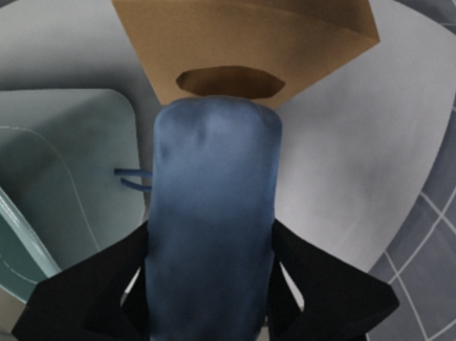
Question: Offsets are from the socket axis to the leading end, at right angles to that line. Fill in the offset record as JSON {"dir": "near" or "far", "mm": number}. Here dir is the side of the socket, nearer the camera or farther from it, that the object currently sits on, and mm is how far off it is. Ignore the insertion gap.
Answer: {"dir": "near", "mm": 15.3}
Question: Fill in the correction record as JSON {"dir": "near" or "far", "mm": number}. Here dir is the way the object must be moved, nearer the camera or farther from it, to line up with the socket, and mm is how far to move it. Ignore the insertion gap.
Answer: {"dir": "far", "mm": 15.3}
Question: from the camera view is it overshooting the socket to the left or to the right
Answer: to the left
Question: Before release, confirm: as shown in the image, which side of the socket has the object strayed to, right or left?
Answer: Left
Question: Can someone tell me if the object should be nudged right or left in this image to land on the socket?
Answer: It should be nudged right.
